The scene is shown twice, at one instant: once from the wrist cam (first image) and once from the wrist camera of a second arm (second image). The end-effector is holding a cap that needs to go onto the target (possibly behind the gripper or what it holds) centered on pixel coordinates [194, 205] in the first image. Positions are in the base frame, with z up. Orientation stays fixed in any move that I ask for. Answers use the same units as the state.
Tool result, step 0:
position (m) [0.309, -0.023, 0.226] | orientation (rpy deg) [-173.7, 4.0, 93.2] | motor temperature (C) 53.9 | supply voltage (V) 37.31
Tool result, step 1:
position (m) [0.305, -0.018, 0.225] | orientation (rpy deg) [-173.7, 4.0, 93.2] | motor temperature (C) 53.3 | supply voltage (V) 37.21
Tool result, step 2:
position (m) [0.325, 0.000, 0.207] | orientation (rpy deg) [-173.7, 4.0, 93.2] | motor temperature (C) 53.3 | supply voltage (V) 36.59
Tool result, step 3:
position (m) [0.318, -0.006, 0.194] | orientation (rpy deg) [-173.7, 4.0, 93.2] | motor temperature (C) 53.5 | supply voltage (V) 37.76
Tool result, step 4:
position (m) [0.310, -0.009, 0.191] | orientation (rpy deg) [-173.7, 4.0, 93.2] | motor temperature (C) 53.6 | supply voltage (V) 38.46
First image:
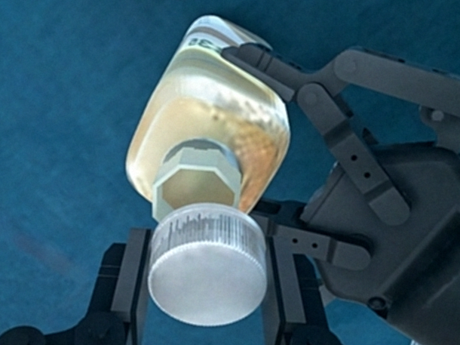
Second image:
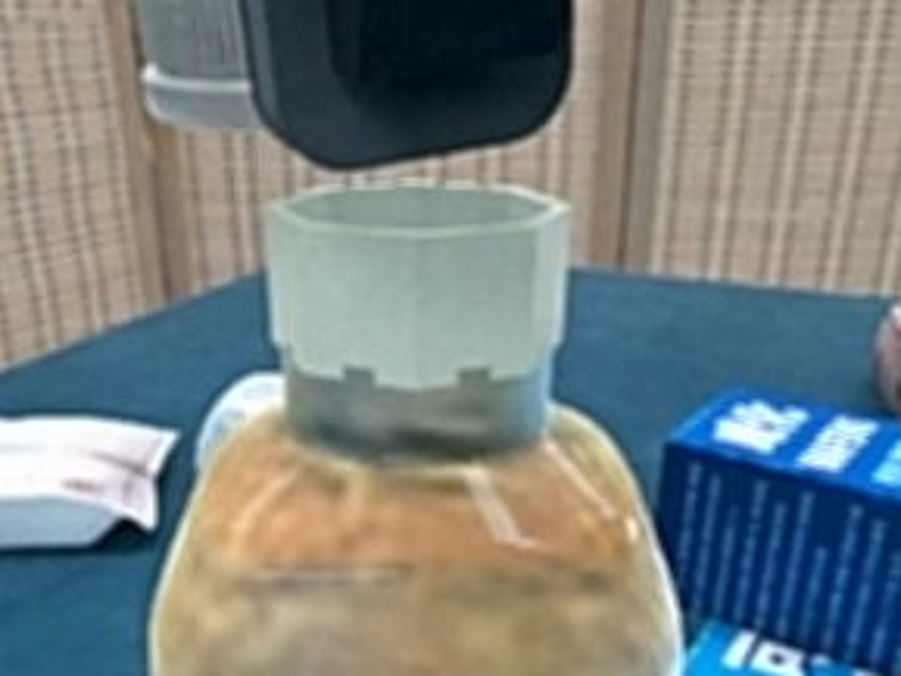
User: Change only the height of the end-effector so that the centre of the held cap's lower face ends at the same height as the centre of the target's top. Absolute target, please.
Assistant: [0.310, -0.009, 0.179]
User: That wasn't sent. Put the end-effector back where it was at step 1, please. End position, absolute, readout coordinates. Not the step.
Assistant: [0.305, -0.018, 0.225]
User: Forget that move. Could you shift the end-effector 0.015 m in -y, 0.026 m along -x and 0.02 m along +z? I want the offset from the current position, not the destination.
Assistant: [-0.026, -0.015, 0.020]
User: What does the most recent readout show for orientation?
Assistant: [-173.7, 4.0, 93.2]
